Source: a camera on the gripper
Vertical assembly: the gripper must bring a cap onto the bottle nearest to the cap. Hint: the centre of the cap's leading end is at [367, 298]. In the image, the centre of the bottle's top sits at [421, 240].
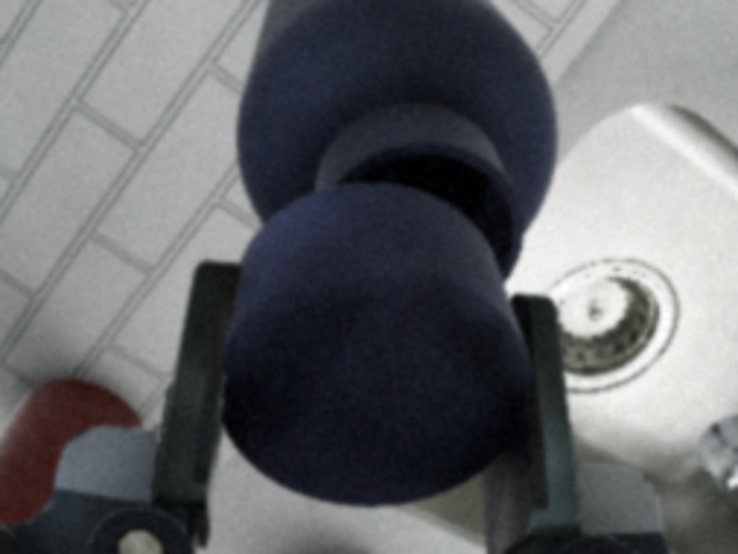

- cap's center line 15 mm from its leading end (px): [371, 352]
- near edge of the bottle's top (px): [407, 144]
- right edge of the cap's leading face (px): [499, 277]
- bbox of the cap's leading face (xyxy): [234, 179, 499, 399]
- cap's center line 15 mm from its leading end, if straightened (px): [372, 351]
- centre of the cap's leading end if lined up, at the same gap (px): [430, 278]
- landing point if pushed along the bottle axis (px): [363, 258]
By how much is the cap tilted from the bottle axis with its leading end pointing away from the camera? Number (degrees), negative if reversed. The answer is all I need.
-1
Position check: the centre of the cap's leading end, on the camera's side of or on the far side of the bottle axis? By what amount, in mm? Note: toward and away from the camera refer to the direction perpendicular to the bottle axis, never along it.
1.8 mm to the far side
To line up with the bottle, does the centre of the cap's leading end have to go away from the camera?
no
